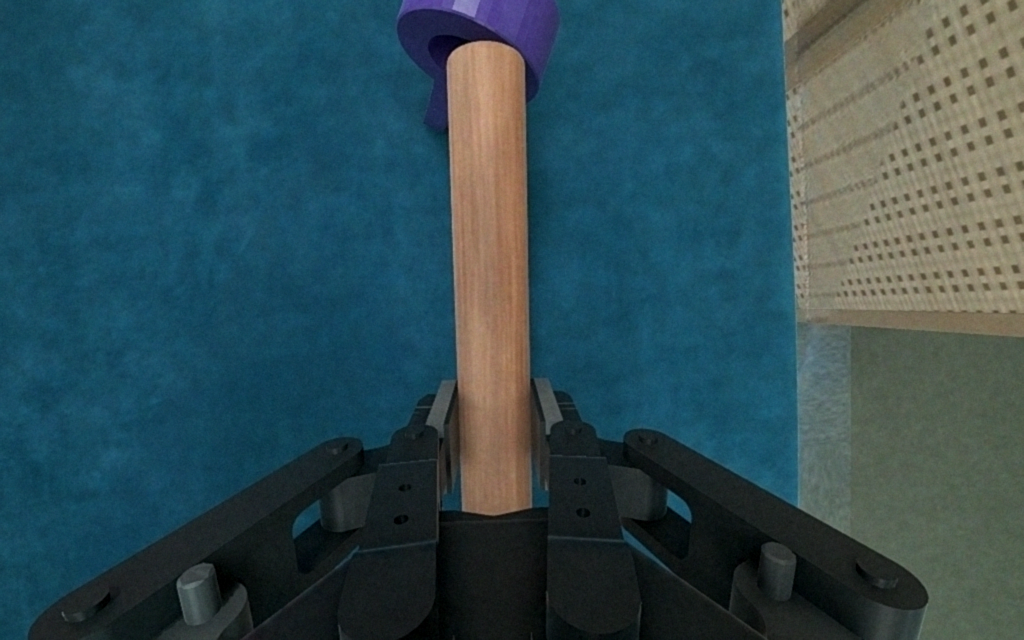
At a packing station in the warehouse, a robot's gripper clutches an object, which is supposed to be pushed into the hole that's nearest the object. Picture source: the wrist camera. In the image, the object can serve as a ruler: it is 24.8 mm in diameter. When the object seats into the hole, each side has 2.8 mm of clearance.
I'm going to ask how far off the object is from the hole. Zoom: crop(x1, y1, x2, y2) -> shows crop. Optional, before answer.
crop(150, 0, 600, 450)
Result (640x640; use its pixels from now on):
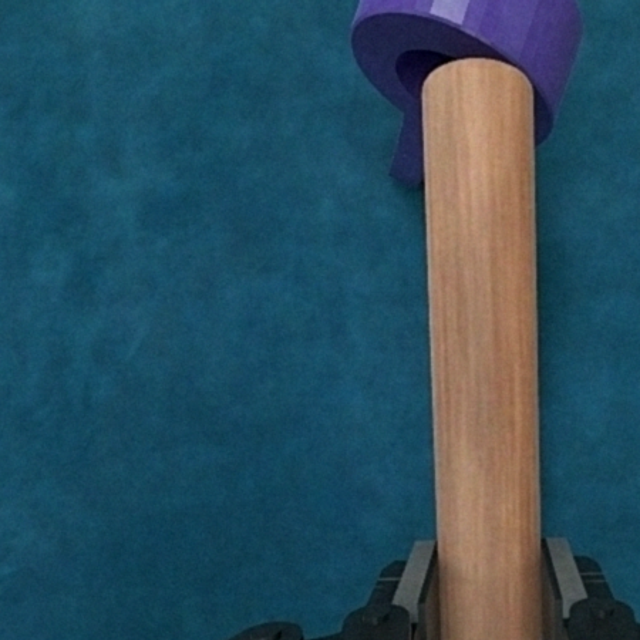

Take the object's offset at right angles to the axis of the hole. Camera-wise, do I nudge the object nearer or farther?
farther

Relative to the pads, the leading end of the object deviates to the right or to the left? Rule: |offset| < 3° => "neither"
neither

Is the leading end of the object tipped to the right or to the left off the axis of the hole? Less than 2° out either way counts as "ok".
Left

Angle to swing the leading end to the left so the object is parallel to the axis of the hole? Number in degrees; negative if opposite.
-20
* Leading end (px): (477, 83)
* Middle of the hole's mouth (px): (453, 92)
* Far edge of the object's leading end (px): (468, 107)
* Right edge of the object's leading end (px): (529, 88)
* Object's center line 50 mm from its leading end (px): (483, 310)
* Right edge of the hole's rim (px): (508, 120)
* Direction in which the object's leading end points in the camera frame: [-0.02, -0.99, -0.10]
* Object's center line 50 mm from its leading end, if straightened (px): (406, 295)
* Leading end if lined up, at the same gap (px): (447, 111)
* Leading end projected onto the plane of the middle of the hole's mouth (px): (484, 62)
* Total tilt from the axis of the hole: 21°
